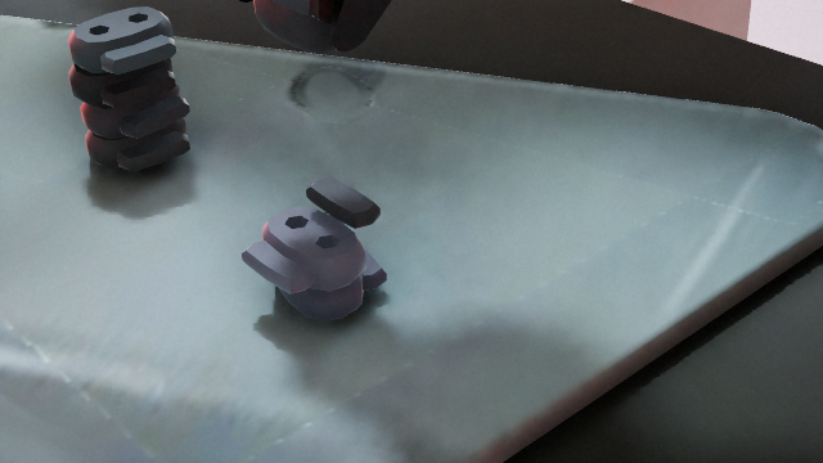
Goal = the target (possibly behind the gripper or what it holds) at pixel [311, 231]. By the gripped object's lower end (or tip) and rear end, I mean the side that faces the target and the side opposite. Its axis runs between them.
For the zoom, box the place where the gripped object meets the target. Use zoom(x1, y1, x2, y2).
zoom(150, 0, 510, 360)
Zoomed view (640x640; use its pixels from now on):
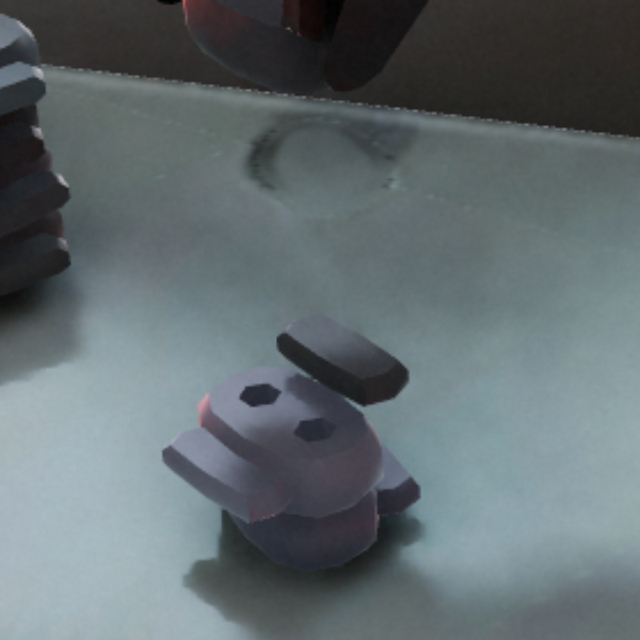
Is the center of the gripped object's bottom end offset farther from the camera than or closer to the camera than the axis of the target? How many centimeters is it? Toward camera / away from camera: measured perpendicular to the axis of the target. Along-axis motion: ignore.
Farther, 1.27 cm
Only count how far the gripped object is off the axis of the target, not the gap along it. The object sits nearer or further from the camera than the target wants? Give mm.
Further, 12.7 mm.
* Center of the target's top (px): (286, 411)
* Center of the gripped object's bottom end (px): (280, 52)
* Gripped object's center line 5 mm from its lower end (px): (277, 7)
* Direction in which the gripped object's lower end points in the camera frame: [0.03, 0.81, 0.58]
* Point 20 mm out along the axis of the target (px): (272, 245)
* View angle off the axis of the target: 56°
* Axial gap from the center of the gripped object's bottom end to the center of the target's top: 3.48 cm
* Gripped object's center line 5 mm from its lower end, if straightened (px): (277, 7)
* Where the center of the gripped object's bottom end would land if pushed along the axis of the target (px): (304, 343)
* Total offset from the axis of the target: 1.29 cm
